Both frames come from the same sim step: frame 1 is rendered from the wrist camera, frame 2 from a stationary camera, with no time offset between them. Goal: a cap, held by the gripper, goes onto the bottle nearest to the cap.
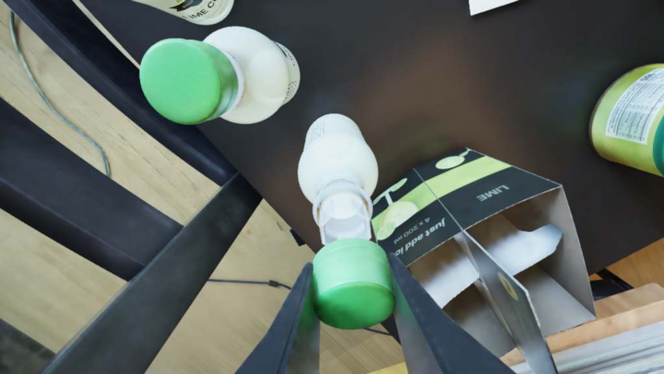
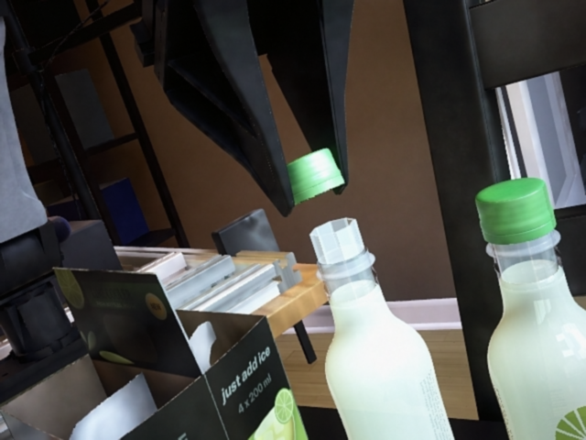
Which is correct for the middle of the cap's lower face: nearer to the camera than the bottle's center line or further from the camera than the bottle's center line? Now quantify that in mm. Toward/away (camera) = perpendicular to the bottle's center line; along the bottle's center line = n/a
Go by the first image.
Further, 5 mm
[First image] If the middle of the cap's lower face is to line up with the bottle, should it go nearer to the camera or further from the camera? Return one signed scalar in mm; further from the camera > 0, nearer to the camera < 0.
-5
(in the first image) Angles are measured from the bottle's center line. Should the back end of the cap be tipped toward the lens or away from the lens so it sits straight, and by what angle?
Toward the lens, 14°
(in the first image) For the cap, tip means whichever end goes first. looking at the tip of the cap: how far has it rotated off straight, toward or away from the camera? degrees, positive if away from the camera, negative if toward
-14°
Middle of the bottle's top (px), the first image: x=345, y=231
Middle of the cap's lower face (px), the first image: x=350, y=264
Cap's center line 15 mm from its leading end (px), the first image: x=354, y=303
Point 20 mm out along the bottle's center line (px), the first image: x=349, y=263
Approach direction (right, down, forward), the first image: [-0.02, -0.37, 0.93]
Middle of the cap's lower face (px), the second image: x=317, y=195
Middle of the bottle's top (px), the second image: x=332, y=226
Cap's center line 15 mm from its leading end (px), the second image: x=303, y=162
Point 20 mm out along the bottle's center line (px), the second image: x=318, y=182
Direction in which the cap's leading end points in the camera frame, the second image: [0.40, 0.92, 0.02]
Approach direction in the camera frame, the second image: [0.31, 0.92, 0.24]
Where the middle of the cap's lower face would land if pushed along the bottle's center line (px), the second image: x=327, y=226
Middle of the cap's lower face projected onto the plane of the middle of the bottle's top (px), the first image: x=347, y=241
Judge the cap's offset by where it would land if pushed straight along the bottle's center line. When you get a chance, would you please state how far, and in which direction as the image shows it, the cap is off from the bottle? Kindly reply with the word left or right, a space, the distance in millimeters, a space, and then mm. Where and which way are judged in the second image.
left 2 mm
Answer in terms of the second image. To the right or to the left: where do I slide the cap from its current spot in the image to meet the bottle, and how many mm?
To the right, 2 mm
